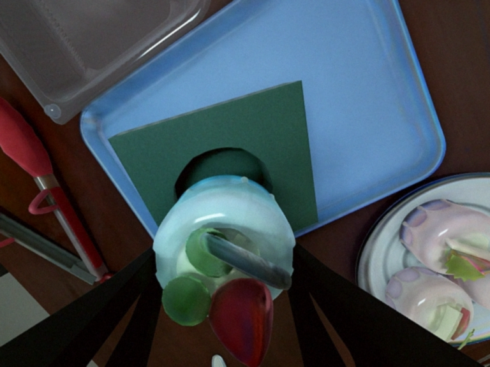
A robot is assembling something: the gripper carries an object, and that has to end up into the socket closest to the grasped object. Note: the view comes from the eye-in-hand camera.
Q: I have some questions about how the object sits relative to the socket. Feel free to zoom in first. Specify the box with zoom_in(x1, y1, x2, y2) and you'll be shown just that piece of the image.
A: zoom_in(120, 87, 400, 367)
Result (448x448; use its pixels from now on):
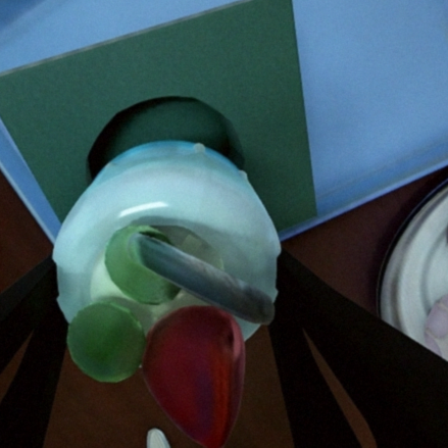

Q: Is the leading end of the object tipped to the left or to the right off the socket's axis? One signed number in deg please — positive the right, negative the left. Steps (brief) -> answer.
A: Leading end at [171, 224]
50 mm back along its center line: [167, 334]
If it were straight, that would be at [210, 340]
The difference has a component of 37.6 px to the left
At about 4.32 px/mm, that's 37.6 / 4.32 = 8.7 mm
Its back end leans asin(8.7 / 50) = 10° that way, so its leading end points to the right
So: 10

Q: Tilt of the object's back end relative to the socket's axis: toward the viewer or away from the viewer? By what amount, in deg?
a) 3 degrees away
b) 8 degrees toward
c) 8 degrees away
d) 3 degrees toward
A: b

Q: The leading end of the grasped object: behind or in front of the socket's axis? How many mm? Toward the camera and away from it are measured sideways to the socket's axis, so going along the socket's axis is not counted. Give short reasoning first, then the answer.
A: Leading end at [171, 224], socket at [169, 174]
Gap along the axis ≈ 21.8 mm
Pushed straight in, it lands at [162, 196]
Its miss has a component of 17.1 px away from the viewer
Scale that way ≈ 2.0 px/mm
Offset = 17.1 / 2.0 = 8.6 mm
So: behind, 8.6 mm
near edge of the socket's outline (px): [142, 99]
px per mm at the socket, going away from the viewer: 2.0
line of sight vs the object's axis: 30 degrees
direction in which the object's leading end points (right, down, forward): [-0.06, -0.31, 0.95]
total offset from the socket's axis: 10.5 mm
